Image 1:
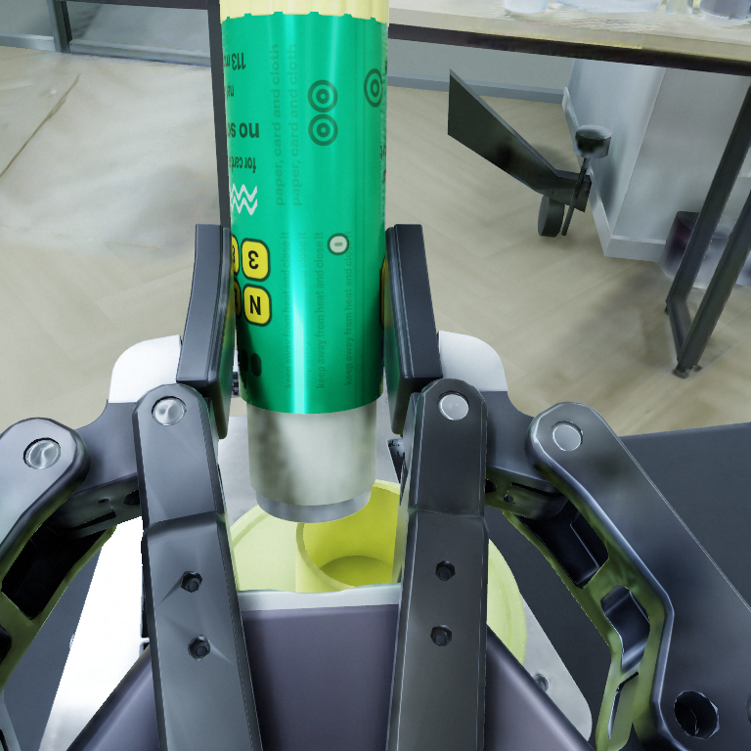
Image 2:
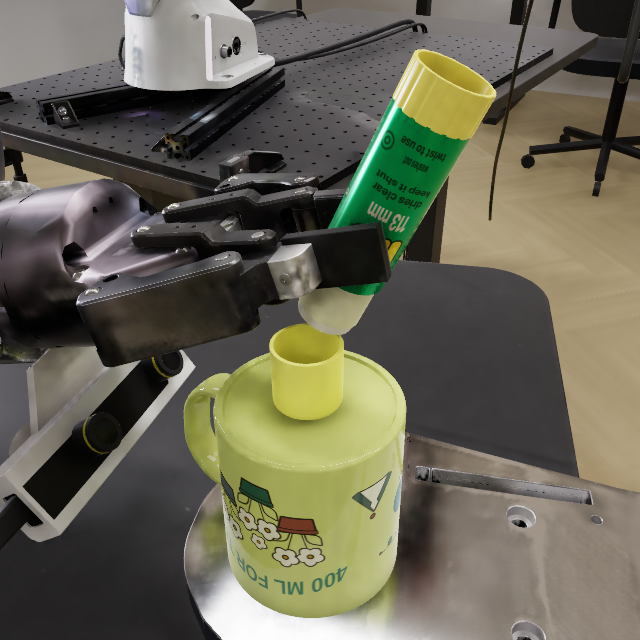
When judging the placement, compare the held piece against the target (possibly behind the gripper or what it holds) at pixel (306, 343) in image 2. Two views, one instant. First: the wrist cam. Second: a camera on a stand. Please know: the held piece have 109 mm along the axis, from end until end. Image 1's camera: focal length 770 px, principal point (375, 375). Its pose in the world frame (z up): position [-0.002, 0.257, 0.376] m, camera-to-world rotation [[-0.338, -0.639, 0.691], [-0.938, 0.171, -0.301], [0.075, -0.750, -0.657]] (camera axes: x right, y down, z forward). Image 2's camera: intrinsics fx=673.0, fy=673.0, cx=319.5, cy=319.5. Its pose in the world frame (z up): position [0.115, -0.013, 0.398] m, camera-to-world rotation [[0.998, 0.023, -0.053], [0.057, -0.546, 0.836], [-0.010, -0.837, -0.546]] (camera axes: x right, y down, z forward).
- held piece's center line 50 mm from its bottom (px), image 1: (309, 268)
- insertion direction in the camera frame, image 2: [0.01, 0.84, 0.55]
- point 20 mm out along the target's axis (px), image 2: (305, 302)
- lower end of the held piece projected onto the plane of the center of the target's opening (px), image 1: (312, 519)
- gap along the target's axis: 0.79 cm
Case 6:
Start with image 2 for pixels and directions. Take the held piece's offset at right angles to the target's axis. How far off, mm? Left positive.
-7.7 mm
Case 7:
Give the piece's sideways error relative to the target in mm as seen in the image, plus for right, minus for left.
+7.7 mm
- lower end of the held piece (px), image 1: (313, 497)
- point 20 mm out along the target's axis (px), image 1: (372, 473)
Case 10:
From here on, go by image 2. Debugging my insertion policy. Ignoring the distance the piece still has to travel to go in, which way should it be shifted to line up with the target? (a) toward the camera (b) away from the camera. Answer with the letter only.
a
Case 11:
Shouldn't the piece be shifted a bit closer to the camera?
Yes
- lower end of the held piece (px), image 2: (324, 314)
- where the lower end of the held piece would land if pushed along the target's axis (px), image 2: (324, 330)
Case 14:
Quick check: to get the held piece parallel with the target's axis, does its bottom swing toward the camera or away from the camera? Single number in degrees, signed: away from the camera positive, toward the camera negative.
-7
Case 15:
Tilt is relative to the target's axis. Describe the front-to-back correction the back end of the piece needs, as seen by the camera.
Leaning away from the camera
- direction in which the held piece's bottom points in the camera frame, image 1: [-0.01, 0.95, 0.30]
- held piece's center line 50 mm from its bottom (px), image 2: (376, 219)
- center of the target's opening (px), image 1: (365, 533)
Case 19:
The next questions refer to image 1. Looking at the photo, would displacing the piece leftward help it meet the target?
No
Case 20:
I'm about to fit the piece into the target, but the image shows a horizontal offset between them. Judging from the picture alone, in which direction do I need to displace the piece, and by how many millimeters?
Right, 12.0 mm.
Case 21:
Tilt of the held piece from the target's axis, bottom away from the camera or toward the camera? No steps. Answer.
toward
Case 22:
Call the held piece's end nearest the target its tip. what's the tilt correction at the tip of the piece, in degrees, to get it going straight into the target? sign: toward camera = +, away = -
-24°
